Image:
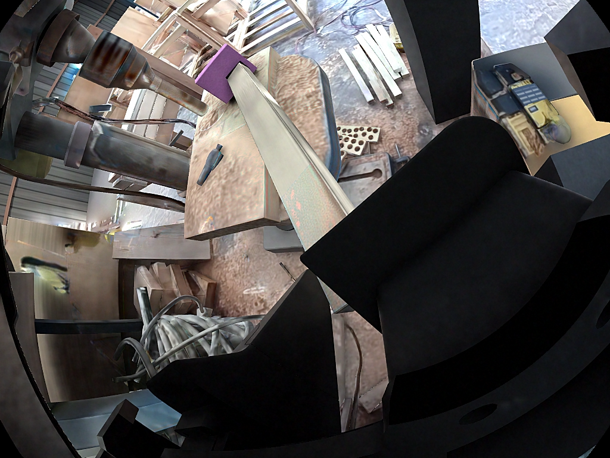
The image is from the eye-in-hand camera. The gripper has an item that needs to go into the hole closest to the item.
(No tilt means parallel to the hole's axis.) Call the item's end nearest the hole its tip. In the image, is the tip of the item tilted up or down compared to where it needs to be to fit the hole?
up

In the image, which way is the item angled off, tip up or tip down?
Tip up

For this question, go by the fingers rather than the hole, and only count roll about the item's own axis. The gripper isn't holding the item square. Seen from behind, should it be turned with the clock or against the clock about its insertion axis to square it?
It should be turned with the clock.

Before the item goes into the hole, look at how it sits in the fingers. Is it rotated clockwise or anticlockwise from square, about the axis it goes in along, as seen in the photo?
It's rotated anticlockwise from square.

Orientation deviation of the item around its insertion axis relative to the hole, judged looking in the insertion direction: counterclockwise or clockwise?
counterclockwise

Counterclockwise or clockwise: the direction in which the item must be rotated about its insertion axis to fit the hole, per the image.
clockwise

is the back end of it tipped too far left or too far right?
left

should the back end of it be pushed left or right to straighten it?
right
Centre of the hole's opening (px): (237, 73)
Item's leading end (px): (237, 73)
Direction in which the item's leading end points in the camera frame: [-0.37, -0.74, 0.56]
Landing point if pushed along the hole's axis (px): (237, 73)
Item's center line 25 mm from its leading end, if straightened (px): (241, 77)
